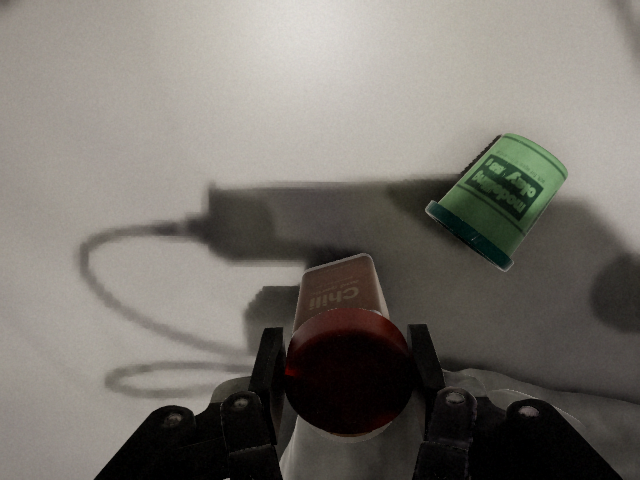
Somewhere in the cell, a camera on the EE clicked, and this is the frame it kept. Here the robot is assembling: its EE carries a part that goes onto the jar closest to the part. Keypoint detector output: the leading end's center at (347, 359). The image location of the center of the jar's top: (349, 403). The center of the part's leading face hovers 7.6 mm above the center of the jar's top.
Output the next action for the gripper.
Swing the part's back end 4° towards the camera, pivoting on its leading end. Move the part 25 mm away from the camera. Then guide it straight on.
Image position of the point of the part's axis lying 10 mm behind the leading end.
(348, 376)
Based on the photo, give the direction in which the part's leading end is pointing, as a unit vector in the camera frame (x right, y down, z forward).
[0.04, -0.39, 0.92]
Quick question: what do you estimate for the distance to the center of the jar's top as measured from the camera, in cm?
20.8 cm
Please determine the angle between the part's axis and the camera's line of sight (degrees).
36
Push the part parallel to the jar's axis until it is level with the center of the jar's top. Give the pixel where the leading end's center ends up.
(347, 348)
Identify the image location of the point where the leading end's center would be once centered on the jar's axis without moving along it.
(349, 416)
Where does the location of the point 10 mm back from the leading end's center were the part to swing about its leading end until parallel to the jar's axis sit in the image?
(348, 375)
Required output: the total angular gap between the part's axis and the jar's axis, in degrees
4
